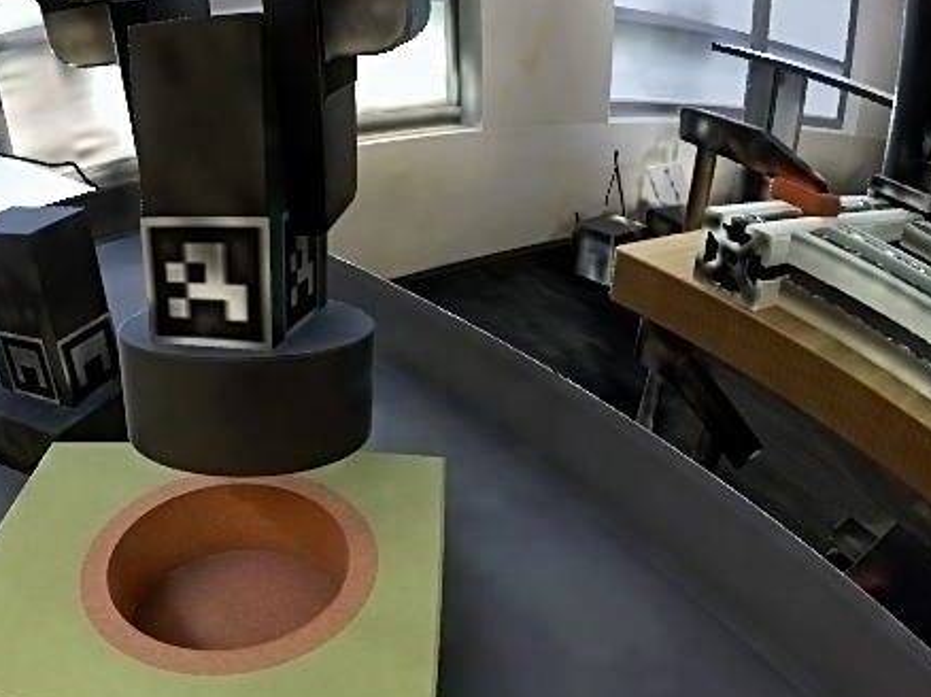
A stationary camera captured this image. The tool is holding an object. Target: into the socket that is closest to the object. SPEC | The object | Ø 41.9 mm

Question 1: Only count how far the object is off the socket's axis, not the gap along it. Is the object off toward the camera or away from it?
away
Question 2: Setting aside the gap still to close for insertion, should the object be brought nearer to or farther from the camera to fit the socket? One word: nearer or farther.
nearer
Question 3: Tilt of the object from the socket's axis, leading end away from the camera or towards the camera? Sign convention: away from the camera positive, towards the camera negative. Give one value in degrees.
-9
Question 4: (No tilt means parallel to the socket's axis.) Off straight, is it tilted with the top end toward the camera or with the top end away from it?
Top away
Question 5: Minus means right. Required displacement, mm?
7.0 mm
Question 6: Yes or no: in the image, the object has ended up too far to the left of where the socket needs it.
No
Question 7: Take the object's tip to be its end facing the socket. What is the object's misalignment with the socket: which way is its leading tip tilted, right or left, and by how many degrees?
Left, 5 degrees
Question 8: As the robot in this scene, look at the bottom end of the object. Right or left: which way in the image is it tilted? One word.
left
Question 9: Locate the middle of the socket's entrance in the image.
(226, 557)
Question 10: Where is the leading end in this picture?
(249, 424)
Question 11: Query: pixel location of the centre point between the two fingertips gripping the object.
(255, 208)
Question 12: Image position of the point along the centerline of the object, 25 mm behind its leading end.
(245, 284)
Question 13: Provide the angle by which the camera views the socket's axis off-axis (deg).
48
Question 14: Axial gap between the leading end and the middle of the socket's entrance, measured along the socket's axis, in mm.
21.3 mm
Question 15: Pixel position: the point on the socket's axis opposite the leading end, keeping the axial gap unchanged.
(212, 461)
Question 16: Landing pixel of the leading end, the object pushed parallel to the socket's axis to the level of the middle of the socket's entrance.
(260, 518)
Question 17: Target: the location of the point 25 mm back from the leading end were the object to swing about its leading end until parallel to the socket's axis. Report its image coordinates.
(234, 292)
